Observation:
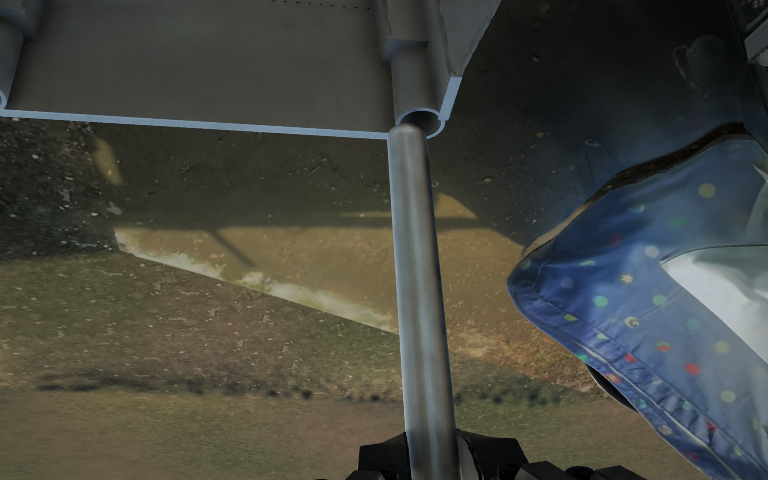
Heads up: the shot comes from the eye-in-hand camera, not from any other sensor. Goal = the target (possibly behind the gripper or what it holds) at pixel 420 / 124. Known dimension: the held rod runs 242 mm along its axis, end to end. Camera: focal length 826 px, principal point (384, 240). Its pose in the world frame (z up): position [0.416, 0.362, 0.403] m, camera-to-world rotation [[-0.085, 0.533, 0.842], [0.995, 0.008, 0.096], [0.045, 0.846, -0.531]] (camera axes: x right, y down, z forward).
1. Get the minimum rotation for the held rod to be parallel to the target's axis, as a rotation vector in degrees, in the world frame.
[0, 4, 0]
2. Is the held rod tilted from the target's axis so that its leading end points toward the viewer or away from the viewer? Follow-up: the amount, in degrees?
4 degrees away
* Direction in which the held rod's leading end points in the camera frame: [-0.04, -0.81, 0.59]
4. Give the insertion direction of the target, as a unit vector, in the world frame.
[0.00, 0.00, -1.00]
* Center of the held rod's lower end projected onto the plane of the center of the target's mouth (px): (405, 121)
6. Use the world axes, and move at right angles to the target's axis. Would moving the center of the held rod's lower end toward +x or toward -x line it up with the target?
+x
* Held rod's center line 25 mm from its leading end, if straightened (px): (411, 192)
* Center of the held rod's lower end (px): (406, 136)
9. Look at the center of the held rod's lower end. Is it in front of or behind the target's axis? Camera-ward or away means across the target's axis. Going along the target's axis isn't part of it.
In front
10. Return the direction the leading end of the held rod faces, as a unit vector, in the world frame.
[0.07, 0.01, -1.00]
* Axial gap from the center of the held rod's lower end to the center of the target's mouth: 7 mm
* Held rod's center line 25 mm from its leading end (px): (411, 189)
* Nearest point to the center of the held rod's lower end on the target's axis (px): (421, 139)
